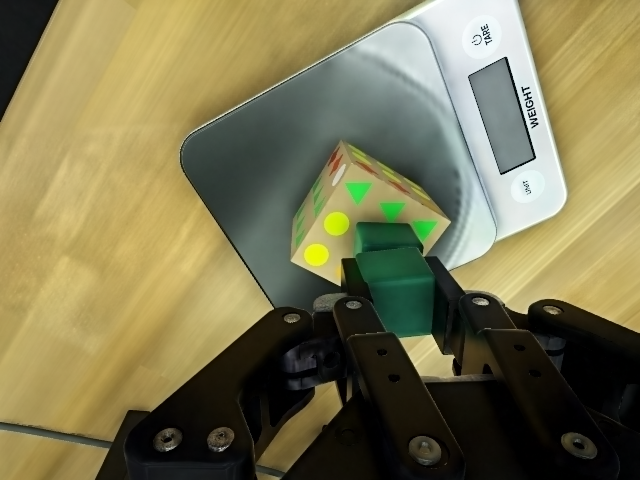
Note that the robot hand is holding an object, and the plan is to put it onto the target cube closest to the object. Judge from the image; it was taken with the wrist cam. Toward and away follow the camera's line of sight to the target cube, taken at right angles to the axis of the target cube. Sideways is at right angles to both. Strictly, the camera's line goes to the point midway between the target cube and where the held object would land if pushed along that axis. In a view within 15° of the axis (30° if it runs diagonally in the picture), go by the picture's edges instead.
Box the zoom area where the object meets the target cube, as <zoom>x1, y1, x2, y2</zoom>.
<zoom>330, 220, 450, 340</zoom>
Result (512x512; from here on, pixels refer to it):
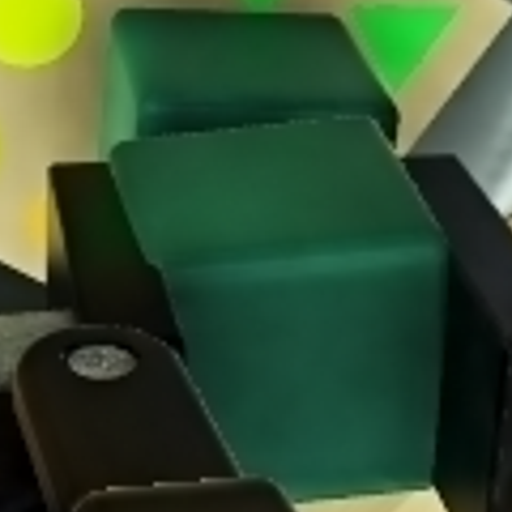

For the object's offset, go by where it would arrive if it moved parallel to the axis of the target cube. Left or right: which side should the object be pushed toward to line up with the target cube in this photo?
right

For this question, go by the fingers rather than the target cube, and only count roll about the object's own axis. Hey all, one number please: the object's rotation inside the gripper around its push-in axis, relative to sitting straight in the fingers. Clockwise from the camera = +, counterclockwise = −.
-5°

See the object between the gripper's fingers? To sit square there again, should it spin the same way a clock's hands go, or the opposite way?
It should spin the same way as a clock's hands, by 5°.

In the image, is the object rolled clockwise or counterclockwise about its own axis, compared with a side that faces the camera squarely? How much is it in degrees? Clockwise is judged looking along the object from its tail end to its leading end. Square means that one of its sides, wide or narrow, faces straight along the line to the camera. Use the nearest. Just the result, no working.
Clockwise, 16 degrees

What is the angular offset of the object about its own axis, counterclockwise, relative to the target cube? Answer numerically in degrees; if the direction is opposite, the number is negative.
9

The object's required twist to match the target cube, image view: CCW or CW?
CW

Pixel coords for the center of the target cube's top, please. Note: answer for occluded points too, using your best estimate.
(258, 222)

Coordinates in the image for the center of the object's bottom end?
(244, 240)

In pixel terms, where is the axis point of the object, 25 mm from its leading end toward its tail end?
(298, 383)

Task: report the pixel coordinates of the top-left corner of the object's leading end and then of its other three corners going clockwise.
(104, 135), (375, 106), (376, 338), (121, 365)

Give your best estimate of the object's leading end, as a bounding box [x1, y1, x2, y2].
[104, 106, 376, 365]

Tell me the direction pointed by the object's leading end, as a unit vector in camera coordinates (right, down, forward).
[-0.03, -0.40, 0.91]

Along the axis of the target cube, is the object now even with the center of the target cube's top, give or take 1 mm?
No

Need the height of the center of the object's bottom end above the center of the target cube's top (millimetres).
2.9 mm

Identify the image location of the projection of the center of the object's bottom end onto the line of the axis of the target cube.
(264, 237)

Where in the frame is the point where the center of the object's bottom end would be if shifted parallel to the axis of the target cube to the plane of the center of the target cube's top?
(239, 225)

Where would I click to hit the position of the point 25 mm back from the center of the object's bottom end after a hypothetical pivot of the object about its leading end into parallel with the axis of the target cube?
(299, 385)
